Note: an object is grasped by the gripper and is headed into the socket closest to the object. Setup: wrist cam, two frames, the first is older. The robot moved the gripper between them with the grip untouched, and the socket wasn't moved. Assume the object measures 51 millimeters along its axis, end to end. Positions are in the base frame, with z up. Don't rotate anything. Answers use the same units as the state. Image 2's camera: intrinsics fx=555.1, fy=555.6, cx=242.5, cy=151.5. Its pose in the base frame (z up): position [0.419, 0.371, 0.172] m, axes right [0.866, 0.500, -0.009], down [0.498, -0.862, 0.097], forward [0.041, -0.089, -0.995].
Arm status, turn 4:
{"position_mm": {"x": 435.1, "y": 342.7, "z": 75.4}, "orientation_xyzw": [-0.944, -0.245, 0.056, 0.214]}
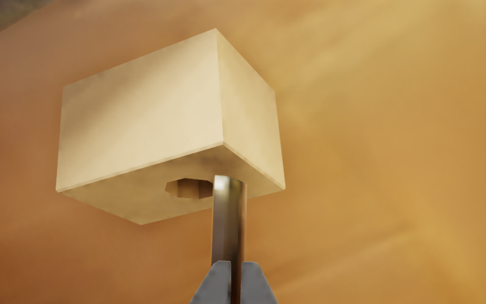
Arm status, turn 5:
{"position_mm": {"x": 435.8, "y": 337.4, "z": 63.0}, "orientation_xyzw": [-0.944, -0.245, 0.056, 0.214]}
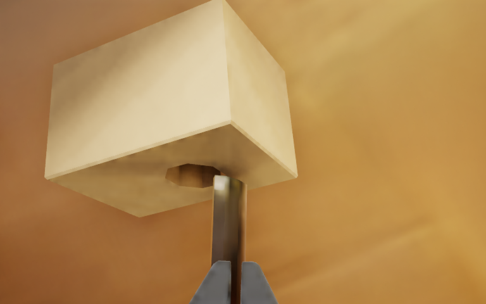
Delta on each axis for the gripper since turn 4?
{"x": 0.7, "y": -5.3, "z": -12.4}
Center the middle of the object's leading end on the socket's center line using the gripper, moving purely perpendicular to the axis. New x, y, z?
{"x": 429.8, "y": 332.3, "z": 61.7}
